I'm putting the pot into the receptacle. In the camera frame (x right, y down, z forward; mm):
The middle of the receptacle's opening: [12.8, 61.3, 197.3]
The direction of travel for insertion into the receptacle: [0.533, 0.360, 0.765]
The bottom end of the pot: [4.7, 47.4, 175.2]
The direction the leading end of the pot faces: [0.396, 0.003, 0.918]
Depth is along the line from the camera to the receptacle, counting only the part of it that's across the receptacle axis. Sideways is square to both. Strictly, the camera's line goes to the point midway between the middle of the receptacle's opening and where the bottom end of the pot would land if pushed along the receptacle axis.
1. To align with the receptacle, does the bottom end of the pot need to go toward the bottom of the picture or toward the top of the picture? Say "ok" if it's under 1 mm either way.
Down
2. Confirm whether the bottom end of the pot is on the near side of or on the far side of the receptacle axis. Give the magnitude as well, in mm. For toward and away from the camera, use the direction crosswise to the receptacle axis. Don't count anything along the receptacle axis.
Near side, 5.7 mm
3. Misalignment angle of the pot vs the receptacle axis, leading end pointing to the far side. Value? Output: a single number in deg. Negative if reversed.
14
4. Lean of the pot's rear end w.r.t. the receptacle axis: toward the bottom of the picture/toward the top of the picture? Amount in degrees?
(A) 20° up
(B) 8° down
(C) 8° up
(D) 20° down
D
